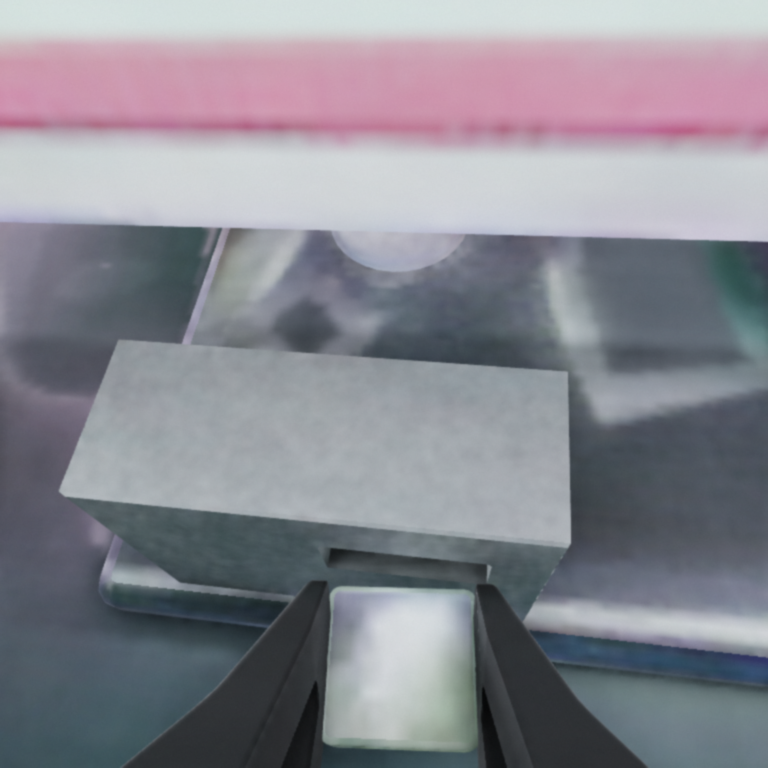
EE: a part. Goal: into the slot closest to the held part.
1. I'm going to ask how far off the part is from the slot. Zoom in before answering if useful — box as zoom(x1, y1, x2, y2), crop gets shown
zoom(250, 438, 580, 768)
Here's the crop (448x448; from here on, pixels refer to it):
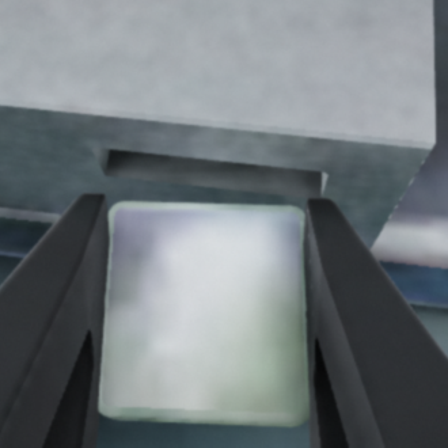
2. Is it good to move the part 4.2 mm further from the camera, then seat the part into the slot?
No. That move goes the wrong way. Swing the part's tail end 5.0 degrees to the left, pivoting on its leading end. Shift the part 4.2 mm nearer to the camera. Then slide it straight in.
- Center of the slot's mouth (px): [209, 174]
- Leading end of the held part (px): [207, 210]
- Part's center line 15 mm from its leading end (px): [205, 339]
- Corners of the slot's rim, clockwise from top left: [90, 147], [329, 172], [321, 199], [105, 175]
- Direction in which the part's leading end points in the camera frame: [0.04, -0.86, 0.51]
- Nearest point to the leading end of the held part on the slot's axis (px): [206, 202]
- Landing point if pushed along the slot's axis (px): [210, 182]
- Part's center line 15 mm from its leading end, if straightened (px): [194, 339]
